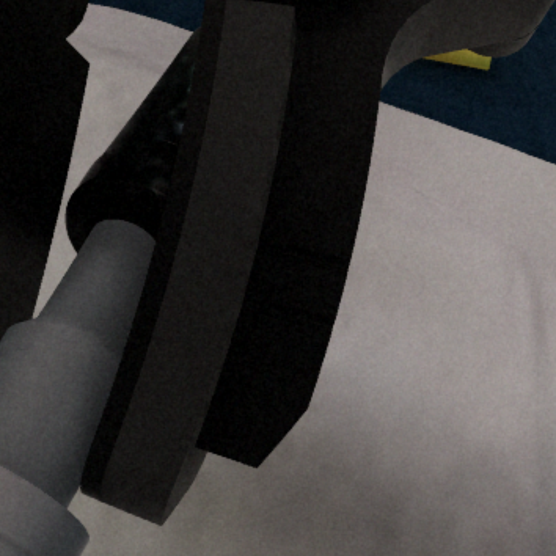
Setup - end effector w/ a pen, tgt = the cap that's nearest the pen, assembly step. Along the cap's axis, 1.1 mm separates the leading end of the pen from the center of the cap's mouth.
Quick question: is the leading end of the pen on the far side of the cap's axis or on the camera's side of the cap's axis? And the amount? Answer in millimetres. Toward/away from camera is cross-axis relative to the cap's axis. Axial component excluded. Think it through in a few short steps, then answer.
Leading end at [149, 194], cap at [133, 241]
Gap along the axis ≈ 1.1 mm
Pushed straight in, it lands at [152, 187]
Its miss has a component of 56.7 px towards the camera
Scale that way ≈ 7.27 px/mm
Offset = 56.7 / 7.27 = 7.8 mm
Answer: camera's side, 7.8 mm
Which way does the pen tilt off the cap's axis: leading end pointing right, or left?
left
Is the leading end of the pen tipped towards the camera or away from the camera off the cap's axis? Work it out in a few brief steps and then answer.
Leading end at [149, 194]
20 mm back along its center line: [63, 369]
If it were straight, that would be at [60, 346]
The difference has a component of 19.6 px away from the camera
At about 7.03 px/mm, that's 19.6 / 7.03 = 2.8 mm
Its rear end leans asin(2.8 / 20) = 8° that way, so its leading end points towards the camera
Answer: towards
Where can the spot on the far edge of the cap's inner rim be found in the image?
[114, 273]
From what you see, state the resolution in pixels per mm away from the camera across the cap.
6.7
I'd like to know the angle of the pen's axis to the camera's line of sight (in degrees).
50 degrees
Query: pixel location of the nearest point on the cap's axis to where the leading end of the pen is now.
[129, 248]
